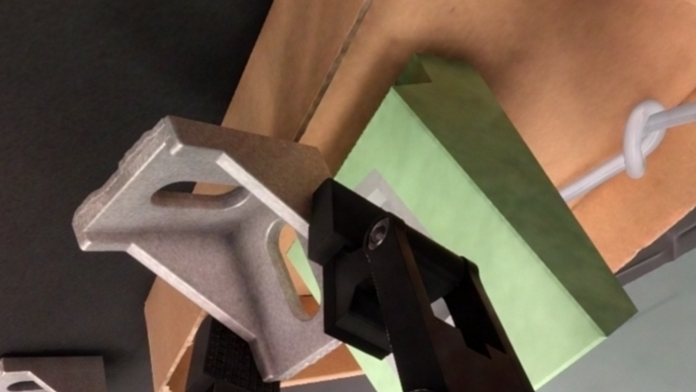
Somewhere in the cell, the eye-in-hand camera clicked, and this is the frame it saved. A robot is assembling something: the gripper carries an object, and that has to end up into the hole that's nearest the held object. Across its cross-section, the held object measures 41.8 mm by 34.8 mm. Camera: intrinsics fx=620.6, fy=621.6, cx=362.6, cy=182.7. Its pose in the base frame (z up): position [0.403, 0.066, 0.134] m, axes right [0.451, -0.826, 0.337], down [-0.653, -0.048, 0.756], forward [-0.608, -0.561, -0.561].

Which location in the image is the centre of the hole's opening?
(387, 274)
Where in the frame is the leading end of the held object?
(307, 257)
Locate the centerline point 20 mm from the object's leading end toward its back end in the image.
(238, 259)
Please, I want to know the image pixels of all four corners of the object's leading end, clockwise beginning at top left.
(269, 202), (290, 184), (349, 320), (324, 336)
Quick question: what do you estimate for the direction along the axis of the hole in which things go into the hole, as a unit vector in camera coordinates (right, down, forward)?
[0.69, -0.17, 0.70]
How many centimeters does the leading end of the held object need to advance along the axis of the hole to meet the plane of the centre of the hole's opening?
4.3 cm
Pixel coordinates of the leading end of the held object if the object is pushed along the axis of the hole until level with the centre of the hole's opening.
(428, 216)
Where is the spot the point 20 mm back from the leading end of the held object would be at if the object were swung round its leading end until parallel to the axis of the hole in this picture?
(231, 283)
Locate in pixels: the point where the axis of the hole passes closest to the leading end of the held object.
(270, 323)
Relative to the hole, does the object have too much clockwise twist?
Yes.
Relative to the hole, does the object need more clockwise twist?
No.
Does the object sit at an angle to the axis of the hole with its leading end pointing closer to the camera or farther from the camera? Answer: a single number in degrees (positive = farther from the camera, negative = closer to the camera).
12
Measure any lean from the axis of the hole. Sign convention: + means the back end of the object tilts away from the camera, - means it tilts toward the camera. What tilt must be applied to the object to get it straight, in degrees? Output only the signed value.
+12
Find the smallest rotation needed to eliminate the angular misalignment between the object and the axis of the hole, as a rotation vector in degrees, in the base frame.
[6, -4, 15]
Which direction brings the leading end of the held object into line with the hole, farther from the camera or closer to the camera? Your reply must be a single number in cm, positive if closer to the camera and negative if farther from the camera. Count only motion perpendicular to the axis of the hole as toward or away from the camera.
-2.3
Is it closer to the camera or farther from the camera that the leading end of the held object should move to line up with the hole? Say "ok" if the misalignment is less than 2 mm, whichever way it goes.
farther
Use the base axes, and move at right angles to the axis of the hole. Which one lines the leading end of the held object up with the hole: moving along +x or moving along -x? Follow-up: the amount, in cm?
2.5 cm -x
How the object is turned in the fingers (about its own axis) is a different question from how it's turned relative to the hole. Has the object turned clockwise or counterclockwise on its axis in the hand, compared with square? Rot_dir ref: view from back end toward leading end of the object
clockwise
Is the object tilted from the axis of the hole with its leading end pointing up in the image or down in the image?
down
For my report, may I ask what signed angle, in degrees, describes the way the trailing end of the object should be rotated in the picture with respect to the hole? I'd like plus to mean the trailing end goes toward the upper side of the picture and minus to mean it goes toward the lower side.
-11°
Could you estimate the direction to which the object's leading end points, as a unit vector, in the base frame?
[-0.26, -0.95, -0.18]
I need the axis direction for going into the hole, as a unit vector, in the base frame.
[0.00, -0.96, -0.29]
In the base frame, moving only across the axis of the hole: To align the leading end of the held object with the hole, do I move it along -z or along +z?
+z
